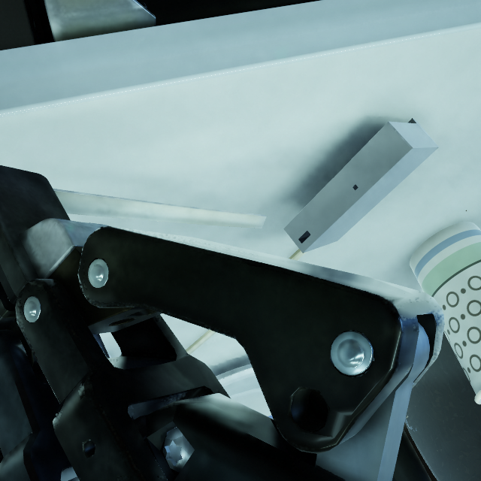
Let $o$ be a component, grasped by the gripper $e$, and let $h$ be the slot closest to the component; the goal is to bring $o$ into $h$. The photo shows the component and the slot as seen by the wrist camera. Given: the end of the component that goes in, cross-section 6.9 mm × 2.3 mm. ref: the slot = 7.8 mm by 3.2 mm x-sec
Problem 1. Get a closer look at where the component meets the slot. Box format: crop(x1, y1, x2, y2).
crop(210, 160, 320, 270)
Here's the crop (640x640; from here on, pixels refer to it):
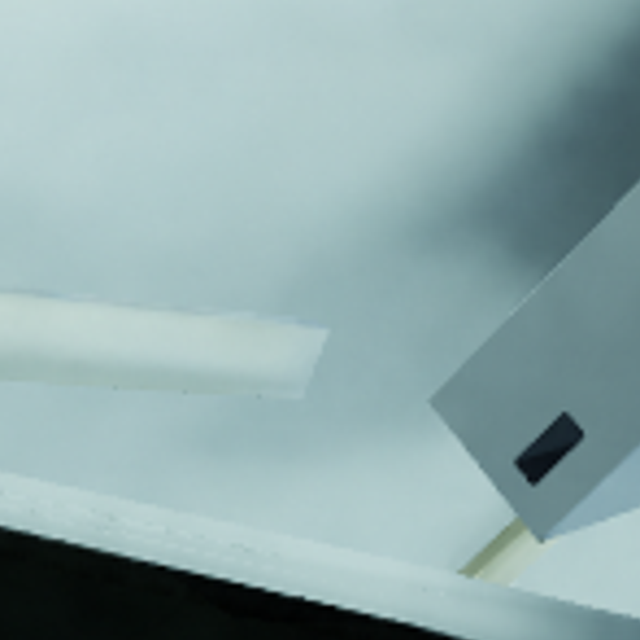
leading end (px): (305, 359)
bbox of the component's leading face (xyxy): [279, 317, 330, 400]
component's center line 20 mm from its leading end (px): (186, 345)
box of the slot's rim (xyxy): [512, 409, 586, 487]
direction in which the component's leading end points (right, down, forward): [0.50, 0.02, 0.87]
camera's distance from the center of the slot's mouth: 29.9 cm
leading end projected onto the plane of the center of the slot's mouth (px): (536, 306)
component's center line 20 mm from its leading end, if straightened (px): (167, 390)
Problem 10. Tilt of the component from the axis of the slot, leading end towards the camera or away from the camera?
away
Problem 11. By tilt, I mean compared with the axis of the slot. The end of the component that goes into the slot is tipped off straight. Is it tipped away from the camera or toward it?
away
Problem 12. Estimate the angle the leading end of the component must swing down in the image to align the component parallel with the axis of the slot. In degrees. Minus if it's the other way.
-8
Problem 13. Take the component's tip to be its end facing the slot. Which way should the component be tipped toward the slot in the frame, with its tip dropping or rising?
rising
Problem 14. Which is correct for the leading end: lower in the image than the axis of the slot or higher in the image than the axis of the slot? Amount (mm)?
13.1 mm higher
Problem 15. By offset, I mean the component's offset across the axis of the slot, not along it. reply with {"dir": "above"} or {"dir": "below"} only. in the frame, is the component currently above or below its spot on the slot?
{"dir": "above"}
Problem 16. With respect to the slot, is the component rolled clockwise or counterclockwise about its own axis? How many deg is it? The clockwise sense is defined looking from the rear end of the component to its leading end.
26° counterclockwise
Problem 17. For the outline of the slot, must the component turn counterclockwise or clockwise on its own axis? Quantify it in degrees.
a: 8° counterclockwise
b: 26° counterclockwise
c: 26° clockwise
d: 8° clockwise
c
